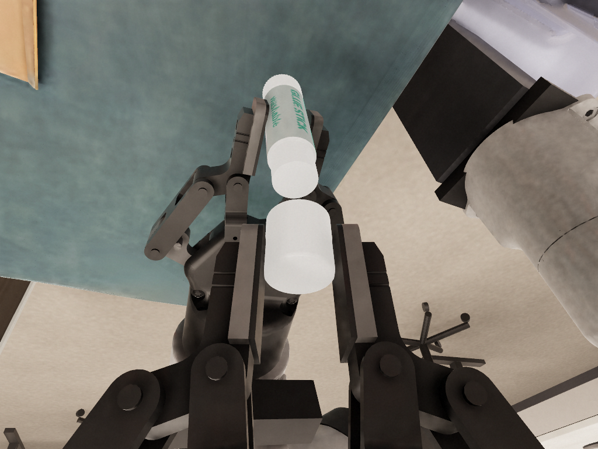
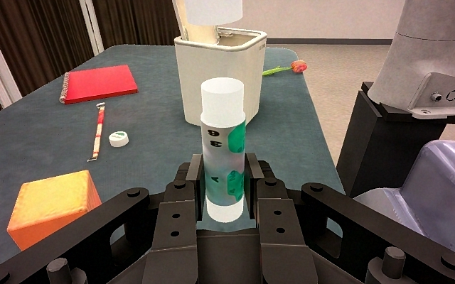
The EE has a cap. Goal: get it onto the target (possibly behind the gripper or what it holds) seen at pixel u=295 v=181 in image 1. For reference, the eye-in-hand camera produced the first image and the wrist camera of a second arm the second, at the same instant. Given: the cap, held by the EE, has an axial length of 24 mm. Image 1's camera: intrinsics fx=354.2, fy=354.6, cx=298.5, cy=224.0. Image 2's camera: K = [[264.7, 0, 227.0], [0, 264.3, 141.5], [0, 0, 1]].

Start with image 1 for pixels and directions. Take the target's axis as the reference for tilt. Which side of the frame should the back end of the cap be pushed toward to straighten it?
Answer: Right

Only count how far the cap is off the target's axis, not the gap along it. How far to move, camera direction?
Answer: 3.9 mm away from the camera.

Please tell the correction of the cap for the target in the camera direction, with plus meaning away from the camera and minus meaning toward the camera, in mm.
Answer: +3.9 mm

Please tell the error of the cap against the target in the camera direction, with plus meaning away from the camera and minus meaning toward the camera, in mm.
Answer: -3.9 mm

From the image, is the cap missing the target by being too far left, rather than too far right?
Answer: Yes

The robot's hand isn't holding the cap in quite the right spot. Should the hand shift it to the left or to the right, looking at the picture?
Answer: It should shift it to the right.

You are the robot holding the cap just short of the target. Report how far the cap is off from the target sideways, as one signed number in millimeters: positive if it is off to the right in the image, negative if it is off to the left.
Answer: -1.3 mm
